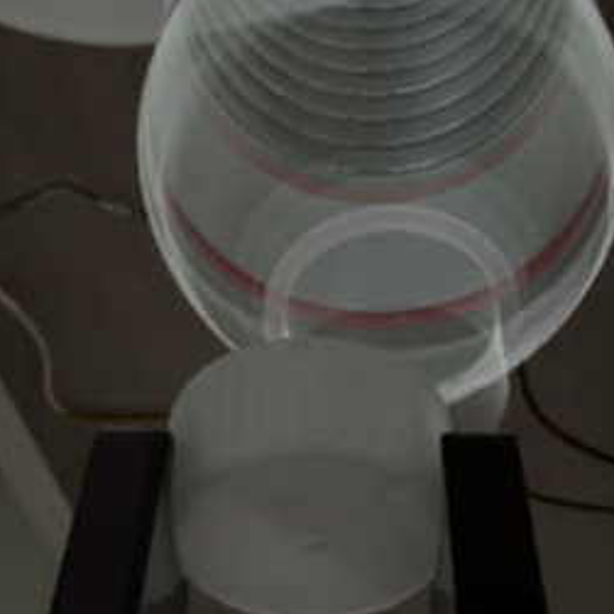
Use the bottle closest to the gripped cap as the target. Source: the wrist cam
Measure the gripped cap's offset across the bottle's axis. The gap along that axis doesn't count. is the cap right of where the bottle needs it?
no

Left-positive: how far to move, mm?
-8 mm

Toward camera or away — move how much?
4 mm away from the camera.

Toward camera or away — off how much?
4 mm toward the camera.

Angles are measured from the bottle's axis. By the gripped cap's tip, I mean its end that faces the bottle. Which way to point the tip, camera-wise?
Away from the camera.
